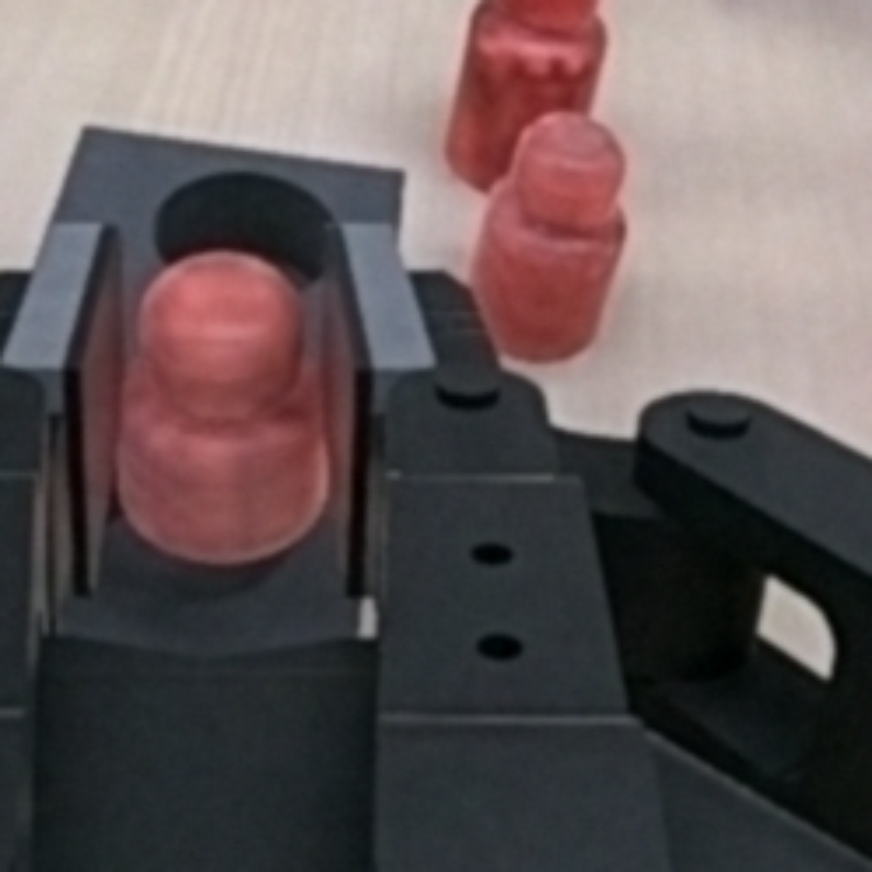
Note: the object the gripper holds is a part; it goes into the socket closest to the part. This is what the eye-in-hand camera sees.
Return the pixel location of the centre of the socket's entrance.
(189, 509)

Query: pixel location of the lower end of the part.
(222, 486)

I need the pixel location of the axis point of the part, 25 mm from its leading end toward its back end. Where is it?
(221, 321)

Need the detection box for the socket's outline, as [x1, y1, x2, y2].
[76, 424, 300, 601]

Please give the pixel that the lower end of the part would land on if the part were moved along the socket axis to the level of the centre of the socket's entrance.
(209, 600)

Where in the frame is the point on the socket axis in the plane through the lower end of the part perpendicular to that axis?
(198, 390)

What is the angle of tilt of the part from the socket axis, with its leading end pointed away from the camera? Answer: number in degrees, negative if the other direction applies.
-4

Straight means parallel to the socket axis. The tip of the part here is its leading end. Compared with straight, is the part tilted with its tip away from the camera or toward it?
It's tilted with its tip toward the camera.

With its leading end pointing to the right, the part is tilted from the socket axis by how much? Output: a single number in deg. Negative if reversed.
+4

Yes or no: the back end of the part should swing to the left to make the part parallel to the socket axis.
no

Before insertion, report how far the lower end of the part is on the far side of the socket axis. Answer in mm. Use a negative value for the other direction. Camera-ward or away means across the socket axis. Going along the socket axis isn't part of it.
-13.8

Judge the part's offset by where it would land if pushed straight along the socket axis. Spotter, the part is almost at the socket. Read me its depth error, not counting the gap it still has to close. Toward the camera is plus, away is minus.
+13.8 mm
